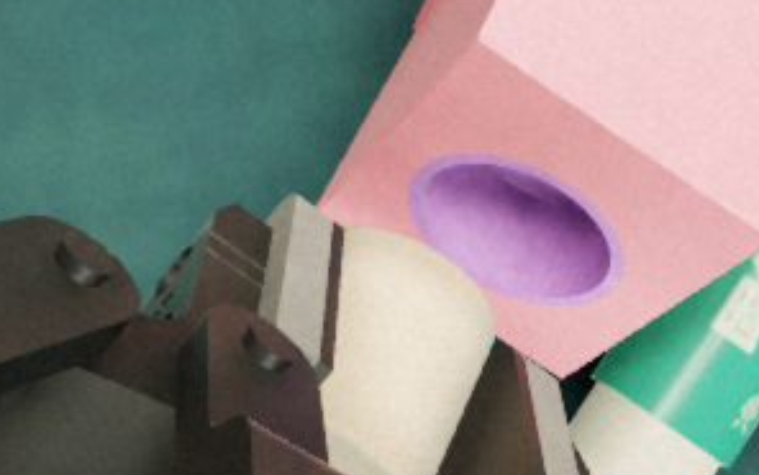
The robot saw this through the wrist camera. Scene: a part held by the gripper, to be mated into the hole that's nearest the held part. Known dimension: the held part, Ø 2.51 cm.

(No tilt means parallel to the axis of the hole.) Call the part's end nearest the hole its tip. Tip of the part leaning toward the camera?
No
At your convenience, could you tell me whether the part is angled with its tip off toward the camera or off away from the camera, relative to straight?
Away
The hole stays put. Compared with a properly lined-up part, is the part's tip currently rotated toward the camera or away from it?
The tip is rotated 3° away from the camera.
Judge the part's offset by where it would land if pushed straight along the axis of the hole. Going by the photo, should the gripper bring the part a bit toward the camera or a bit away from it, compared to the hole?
A bit away from the camera, 5.0 mm.
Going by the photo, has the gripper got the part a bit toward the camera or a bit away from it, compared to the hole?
A bit toward the camera, 5.0 mm.
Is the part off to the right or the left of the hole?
It's off to the left.
